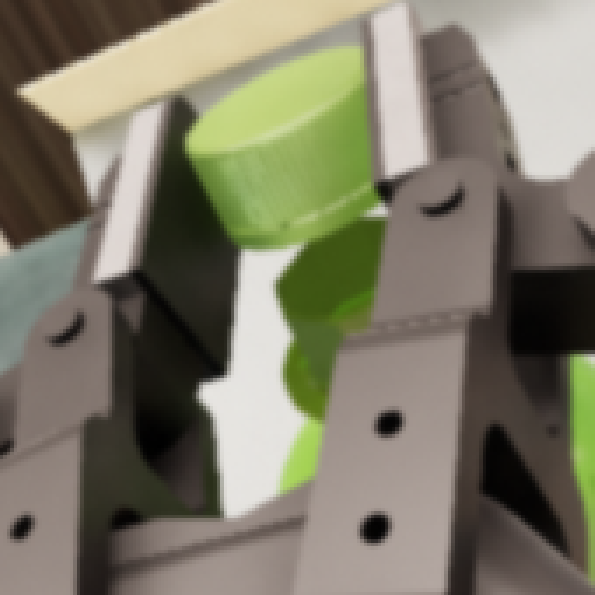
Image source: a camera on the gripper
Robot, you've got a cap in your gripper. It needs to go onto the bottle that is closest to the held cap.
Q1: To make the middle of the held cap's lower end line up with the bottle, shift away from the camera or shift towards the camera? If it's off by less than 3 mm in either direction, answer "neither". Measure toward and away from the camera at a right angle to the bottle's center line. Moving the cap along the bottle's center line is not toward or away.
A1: towards

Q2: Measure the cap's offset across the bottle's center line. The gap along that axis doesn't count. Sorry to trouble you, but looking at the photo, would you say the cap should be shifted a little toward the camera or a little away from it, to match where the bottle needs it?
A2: toward

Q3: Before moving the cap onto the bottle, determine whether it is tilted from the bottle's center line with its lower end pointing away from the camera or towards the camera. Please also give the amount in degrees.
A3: towards, 7 degrees

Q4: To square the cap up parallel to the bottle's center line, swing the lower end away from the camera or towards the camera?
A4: away
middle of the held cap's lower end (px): [325, 189]
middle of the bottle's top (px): [350, 266]
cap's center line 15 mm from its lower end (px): [279, 99]
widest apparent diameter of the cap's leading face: 211 px
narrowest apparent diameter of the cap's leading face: 77 px
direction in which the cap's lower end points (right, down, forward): [0.43, 0.84, 0.33]
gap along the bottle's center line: 10.9 mm
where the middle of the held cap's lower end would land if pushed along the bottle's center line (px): [353, 248]
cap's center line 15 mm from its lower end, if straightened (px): [283, 103]
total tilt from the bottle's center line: 7 degrees
